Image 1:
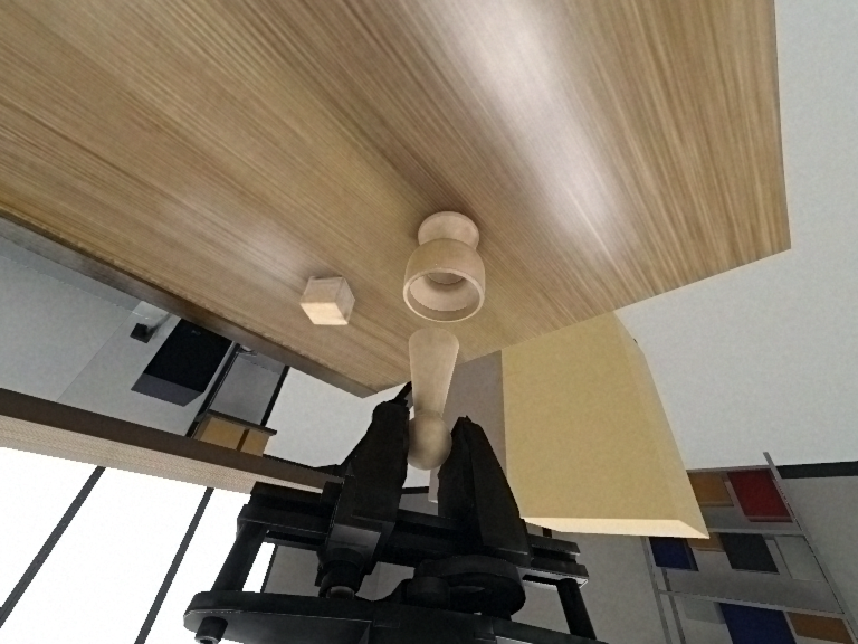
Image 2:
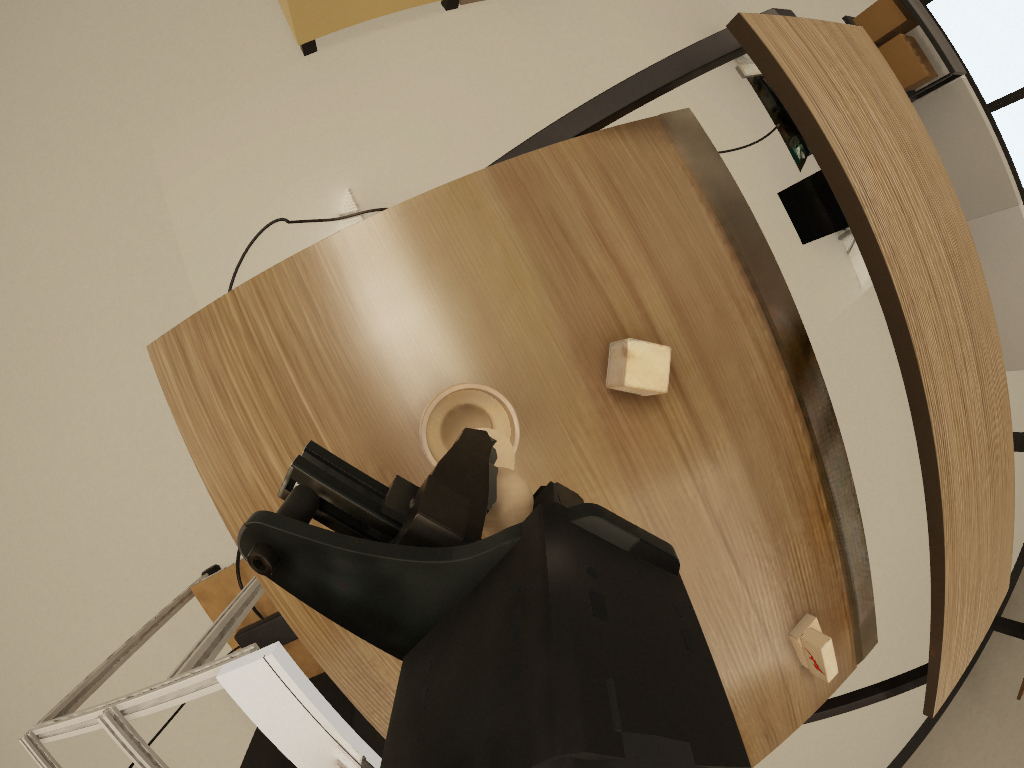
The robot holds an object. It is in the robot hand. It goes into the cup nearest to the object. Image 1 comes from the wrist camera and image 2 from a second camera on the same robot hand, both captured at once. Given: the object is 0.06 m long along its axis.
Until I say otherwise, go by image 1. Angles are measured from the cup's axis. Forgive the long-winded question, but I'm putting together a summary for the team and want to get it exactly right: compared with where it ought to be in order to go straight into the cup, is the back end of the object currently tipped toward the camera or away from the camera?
Toward

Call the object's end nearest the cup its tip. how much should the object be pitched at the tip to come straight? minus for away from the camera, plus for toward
+8°

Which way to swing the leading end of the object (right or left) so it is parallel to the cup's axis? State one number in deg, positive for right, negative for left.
+1

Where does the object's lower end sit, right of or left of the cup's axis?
Left

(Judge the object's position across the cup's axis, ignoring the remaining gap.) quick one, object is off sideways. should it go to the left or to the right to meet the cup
to the right

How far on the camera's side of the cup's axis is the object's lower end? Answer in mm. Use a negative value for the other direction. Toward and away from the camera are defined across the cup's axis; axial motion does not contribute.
+7
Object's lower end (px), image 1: [433, 344]
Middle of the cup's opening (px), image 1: [443, 298]
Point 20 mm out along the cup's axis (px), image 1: [440, 326]
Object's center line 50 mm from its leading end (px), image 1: [425, 442]
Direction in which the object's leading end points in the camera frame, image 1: [0.07, -0.71, 0.70]
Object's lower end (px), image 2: [483, 458]
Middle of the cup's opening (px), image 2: [471, 433]
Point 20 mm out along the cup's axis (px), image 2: [476, 436]
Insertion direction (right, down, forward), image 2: [-0.21, 0.04, 0.98]
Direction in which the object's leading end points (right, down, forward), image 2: [-0.15, -0.09, 0.98]
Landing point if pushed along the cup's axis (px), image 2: [471, 449]
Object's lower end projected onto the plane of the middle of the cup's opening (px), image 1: [439, 289]

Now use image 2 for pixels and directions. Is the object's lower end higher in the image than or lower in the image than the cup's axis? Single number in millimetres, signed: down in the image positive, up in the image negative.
+8

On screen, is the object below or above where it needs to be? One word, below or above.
below

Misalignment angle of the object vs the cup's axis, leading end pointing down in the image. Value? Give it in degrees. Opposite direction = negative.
-7
